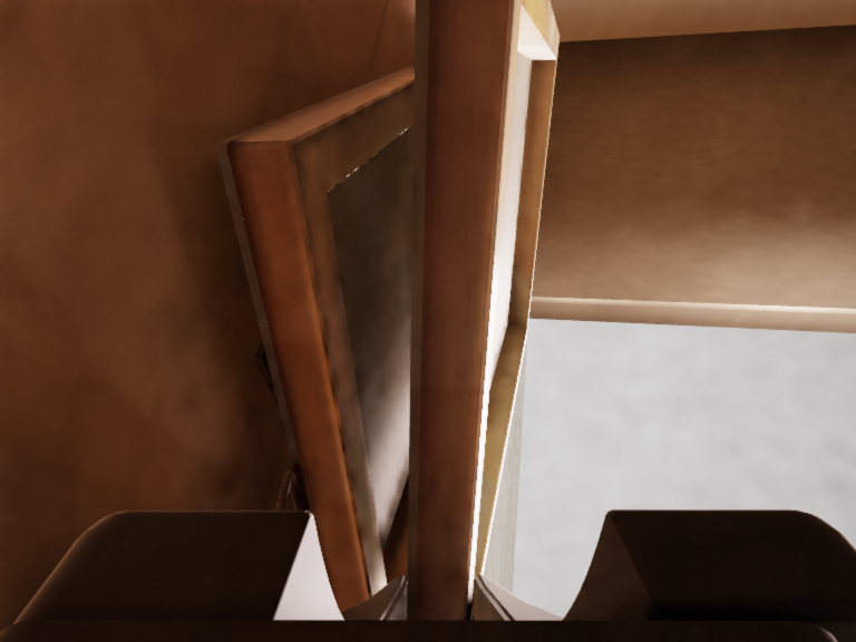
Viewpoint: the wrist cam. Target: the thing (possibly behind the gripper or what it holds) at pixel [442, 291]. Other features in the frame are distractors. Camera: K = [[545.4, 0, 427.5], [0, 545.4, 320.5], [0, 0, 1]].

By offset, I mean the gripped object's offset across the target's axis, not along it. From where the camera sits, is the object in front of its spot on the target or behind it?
in front

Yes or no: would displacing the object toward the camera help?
No

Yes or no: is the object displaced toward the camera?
Yes

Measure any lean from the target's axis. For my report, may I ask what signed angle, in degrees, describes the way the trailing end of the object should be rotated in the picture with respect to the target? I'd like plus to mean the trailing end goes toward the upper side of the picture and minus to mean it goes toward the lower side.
+4°

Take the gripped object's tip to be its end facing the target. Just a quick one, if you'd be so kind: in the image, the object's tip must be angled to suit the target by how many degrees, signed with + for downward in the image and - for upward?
+4°

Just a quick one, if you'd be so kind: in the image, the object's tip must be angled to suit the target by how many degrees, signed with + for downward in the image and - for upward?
+4°

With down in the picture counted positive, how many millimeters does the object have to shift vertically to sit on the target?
6.8 mm

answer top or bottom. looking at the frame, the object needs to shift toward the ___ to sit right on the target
bottom
